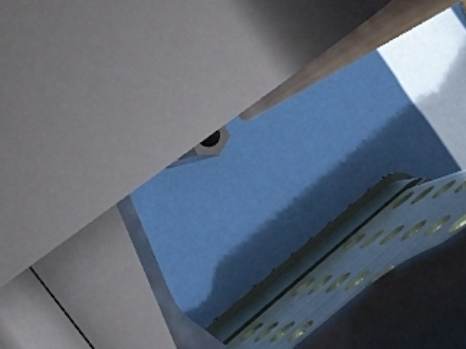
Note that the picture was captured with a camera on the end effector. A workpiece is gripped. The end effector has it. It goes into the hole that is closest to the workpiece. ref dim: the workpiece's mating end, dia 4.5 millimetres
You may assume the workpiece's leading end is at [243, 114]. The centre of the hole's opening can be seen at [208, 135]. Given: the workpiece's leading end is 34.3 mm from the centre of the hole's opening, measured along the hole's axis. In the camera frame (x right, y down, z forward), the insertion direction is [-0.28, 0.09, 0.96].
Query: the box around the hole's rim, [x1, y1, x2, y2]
[196, 122, 220, 147]

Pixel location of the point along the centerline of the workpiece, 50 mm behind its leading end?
[304, 75]

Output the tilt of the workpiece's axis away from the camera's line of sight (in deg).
16°

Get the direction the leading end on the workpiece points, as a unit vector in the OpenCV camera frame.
[-0.22, 0.14, 0.97]

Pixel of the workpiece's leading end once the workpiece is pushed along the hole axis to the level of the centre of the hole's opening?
[204, 128]

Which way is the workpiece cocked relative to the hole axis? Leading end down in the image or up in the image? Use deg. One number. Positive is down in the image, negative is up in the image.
4

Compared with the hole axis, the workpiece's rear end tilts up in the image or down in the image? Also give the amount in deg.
up, 4°

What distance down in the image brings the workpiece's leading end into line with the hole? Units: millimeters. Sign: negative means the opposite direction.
2

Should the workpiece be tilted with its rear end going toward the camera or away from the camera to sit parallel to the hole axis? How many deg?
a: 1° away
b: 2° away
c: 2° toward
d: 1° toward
b

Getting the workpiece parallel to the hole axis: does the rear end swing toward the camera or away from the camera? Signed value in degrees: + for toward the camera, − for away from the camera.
-2

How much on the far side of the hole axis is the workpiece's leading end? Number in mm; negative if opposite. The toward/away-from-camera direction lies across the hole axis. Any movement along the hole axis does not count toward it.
0

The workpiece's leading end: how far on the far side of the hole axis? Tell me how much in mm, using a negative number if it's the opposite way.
0

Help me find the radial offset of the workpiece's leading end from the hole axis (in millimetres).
2 mm
